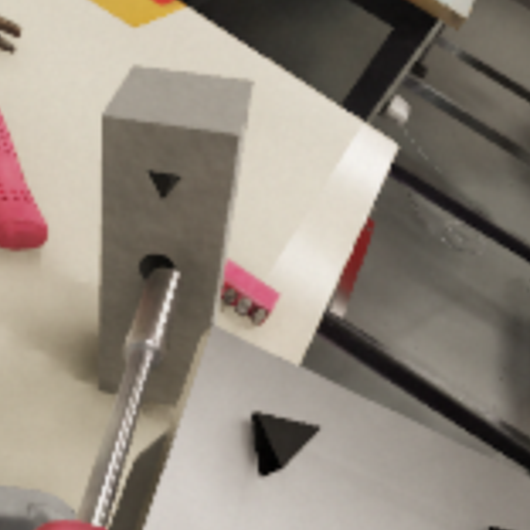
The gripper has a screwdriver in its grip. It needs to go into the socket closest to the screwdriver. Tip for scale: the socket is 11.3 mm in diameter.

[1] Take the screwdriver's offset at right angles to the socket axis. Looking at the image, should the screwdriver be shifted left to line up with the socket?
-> Yes
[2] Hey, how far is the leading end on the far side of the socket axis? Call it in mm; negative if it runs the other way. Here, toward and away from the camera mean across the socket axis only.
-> -3.5
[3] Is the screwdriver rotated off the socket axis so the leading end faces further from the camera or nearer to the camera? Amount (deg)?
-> 3° further
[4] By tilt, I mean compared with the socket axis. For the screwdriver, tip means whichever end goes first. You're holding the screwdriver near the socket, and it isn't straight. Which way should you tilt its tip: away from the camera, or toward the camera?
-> toward
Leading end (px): [165, 281]
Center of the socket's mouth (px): [157, 269]
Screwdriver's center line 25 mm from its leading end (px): [148, 336]
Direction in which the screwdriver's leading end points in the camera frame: [0.21, -0.56, 0.81]
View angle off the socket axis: 38°
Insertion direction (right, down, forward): [0.22, -0.59, 0.77]
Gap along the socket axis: 8.7 mm
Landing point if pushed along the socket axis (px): [171, 264]
